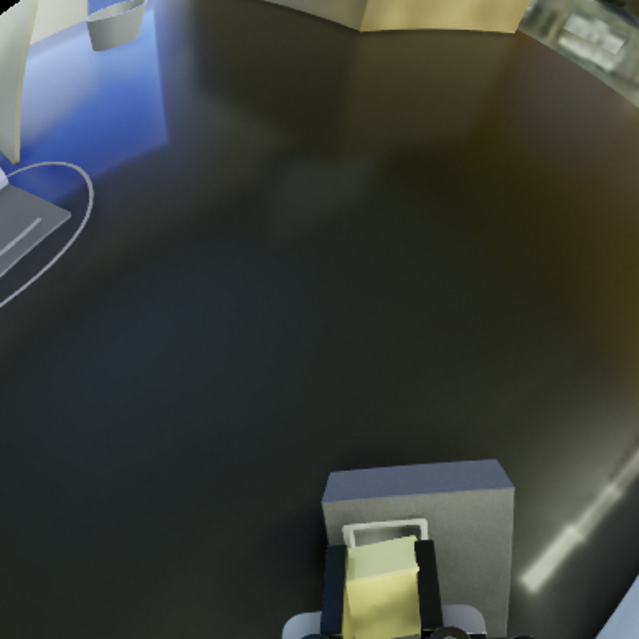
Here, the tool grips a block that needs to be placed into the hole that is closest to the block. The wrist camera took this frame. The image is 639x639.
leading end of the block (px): (386, 572)
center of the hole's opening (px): (388, 557)
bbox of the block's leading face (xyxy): [339, 533, 430, 607]
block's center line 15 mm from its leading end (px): (386, 597)
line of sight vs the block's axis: 35°
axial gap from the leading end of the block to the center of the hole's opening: 19.5 mm
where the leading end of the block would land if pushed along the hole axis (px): (386, 546)
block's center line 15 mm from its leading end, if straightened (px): (386, 596)

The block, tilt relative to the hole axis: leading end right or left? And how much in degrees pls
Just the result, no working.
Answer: 0°

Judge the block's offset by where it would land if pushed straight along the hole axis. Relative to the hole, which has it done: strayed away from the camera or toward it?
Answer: toward

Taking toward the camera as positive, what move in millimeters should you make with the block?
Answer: -5.3 mm

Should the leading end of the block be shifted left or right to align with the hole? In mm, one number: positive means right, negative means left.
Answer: 0.7

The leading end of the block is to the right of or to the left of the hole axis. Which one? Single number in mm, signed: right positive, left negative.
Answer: -0.7

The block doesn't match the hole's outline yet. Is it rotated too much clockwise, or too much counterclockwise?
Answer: It's rotated too much counterclockwise.

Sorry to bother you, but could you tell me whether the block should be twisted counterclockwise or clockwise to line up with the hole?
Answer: Clockwise
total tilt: 1°
